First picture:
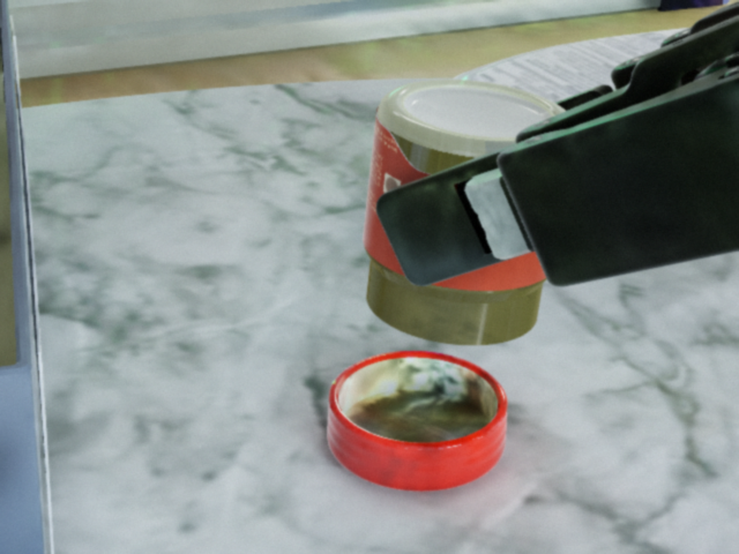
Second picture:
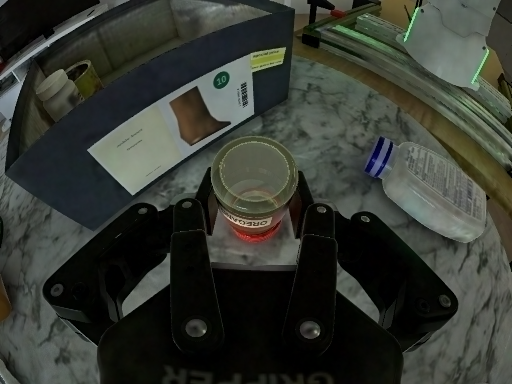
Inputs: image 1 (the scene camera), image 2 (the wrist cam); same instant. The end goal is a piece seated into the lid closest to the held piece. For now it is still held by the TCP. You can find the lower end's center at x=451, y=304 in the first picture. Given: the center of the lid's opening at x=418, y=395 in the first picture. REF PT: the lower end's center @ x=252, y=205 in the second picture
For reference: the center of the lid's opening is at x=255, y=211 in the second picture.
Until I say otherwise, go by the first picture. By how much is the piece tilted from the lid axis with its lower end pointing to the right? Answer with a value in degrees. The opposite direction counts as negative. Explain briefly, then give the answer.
Lower end at x=451, y=304
30 mm back along its center line: x=468, y=186
If it were straight, that would be at x=458, y=188
The difference has a component of 10.1 px to the right
At about 4.47 px/mm, that's 10.1 / 4.47 = 2.3 mm
Its back end leans asin(2.3 / 30) = 4° that way, so its lower end points to the left
=> -4

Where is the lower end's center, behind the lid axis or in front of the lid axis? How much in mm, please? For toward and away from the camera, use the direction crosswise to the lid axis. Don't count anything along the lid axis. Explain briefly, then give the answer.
The first picture: lower end at x=451, y=304, lid at x=418, y=395
The second picture: lower end at x=252, y=205, lid at x=255, y=211
Let g be the gap along the axis, d the offset away from the first picture's camera, and s the offset to the right in the first picture
s ≈ 6.9 mm
In the first picture it looks 21.5 mm out along the axis: 0.84 g + 0.54 d - 0.01 s = 21.5
In the second picture it looks -1.4 mm across the axis (right is positive): 0.95 d + 0.3 s = -1.4
Solving: g = 28.0 mm, d = -3.7 mm
=> In front, 3.7 mm

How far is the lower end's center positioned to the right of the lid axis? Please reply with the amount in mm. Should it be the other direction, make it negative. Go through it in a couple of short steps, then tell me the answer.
Lower end at x=451, y=304, lid at x=418, y=395
Gap along the axis ≈ 28.0 mm
Pushed straight in, it lands at x=446, y=405
Its miss has a component of 28.3 px to the right
Scale that way ≈ 4.11 px/mm
Offset = 28.3 / 4.11 = 6.9 mm
=> +6.9

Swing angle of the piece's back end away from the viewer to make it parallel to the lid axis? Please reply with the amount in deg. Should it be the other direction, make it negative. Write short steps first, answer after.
Lower end at x=451, y=304
30 mm back along its center line: x=468, y=186
If it were straight, that would be at x=458, y=188
The difference has a component of 2.7 px away from the viewer
At about 1.87 px/mm, that's 2.7 / 1.87 = 1.4 mm
Its back end leans asin(1.4 / 30) = 3° that way, so its lower end points toward the viewer
=> -3
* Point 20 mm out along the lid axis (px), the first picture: x=421, y=324
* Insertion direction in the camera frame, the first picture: [-0.02, 0.88, 0.47]
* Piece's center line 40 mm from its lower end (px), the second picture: x=254, y=177
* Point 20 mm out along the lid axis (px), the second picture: x=253, y=200
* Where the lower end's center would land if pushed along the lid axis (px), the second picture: x=254, y=220

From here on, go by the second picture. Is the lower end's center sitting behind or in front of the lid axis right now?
In front
